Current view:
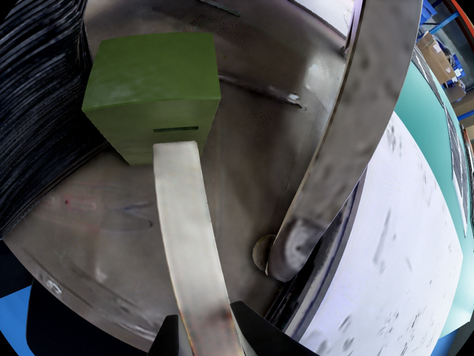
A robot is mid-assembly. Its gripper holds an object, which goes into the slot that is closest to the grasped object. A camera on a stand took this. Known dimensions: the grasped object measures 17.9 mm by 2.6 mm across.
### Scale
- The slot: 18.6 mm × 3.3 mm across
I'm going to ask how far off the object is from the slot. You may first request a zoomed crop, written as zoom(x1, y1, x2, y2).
zoom(30, 86, 300, 356)
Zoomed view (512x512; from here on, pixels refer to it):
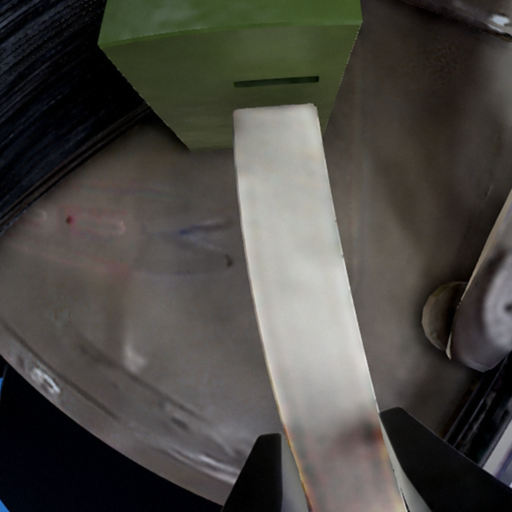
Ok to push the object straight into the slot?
No. Swing the object's rear end 2° to the left and 8° away from the viewer, pivoting on its leading end. Twist it 5° anticlockwise, as seen from its rear end. Move the object 1 mm to the right. Then push it straight in.
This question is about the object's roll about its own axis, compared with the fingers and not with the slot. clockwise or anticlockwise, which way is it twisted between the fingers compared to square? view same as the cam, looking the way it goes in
clockwise
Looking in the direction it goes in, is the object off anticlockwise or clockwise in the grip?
clockwise
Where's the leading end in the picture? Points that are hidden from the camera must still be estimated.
(273, 107)
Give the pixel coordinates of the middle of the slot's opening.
(276, 81)
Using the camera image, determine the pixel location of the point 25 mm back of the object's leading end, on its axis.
(289, 226)
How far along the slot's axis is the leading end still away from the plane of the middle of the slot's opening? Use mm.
6 mm
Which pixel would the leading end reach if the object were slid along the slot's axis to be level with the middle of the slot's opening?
(272, 81)
